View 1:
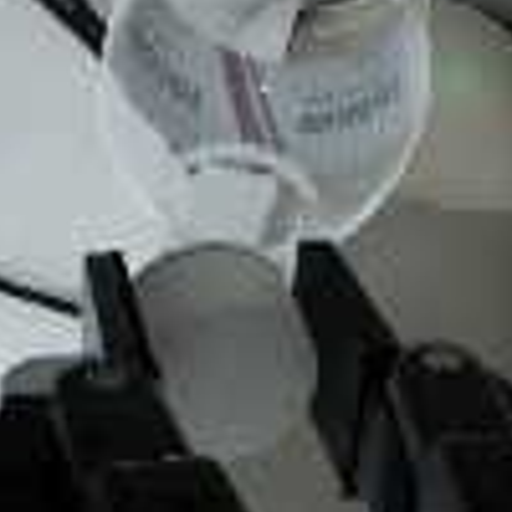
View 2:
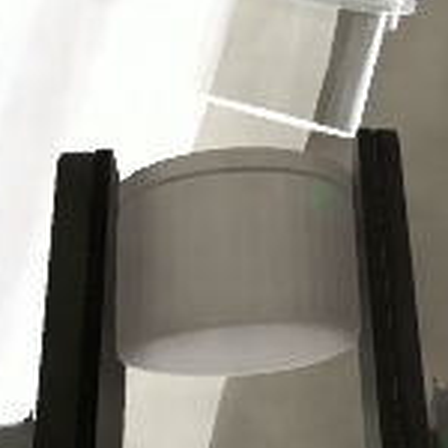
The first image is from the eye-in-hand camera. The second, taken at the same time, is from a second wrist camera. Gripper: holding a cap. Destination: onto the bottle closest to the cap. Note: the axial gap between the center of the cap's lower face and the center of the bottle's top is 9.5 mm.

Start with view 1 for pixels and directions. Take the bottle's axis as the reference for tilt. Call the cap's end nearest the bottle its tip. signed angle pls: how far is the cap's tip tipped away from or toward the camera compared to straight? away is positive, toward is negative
+22°
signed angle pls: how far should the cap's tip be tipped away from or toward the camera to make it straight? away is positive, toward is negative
-22°
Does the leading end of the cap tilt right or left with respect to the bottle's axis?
left
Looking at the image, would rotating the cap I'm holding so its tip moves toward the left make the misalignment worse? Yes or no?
Yes
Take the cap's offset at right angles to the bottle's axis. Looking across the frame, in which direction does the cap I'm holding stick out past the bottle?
To the left.
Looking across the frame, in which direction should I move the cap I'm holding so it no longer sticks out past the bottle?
To the right.
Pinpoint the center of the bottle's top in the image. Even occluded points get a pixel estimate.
(220, 284)
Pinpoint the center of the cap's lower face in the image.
(204, 318)
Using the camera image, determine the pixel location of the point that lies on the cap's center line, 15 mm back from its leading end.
(222, 376)
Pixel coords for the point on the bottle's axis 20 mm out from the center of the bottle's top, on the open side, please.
(197, 386)
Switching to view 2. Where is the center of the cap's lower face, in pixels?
(234, 190)
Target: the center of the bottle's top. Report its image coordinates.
(266, 114)
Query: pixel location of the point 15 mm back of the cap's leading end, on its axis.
(239, 322)
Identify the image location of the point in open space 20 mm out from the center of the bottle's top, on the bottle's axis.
(221, 281)
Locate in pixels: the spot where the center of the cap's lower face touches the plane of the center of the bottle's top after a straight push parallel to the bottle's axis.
(256, 111)
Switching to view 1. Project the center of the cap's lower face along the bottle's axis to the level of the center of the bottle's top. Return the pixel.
(215, 271)
